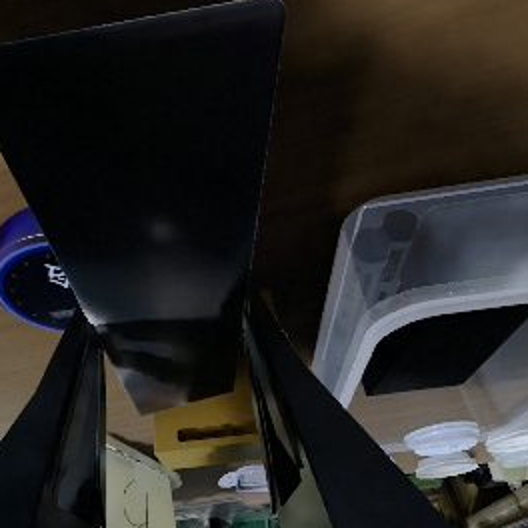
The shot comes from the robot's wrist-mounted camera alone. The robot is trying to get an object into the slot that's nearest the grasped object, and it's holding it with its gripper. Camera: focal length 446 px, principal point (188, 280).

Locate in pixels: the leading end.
(185, 399)

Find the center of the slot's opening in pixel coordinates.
(227, 429)

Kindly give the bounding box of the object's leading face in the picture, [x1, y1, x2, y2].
[136, 382, 234, 417]

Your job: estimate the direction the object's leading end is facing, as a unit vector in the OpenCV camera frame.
[0.04, 0.52, 0.85]

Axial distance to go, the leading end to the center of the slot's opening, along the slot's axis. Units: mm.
Unclear from this far: about 0 to 18 mm. A closer look would help.

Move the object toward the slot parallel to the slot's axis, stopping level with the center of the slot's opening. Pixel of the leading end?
(188, 405)

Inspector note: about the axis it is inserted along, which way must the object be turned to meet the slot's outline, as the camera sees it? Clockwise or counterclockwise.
clockwise

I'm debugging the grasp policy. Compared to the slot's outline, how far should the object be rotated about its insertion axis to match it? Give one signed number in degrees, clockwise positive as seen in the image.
10°

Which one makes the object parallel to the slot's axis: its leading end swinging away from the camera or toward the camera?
Toward

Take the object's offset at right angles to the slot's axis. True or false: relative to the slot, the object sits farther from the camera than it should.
True

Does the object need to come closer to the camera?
Yes.

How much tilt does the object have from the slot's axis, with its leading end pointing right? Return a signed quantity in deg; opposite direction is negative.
-4

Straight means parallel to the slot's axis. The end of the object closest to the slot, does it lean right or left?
It leans left.

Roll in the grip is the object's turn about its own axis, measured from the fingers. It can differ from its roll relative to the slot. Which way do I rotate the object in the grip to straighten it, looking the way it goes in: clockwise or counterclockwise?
clockwise

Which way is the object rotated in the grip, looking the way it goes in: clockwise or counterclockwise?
counterclockwise
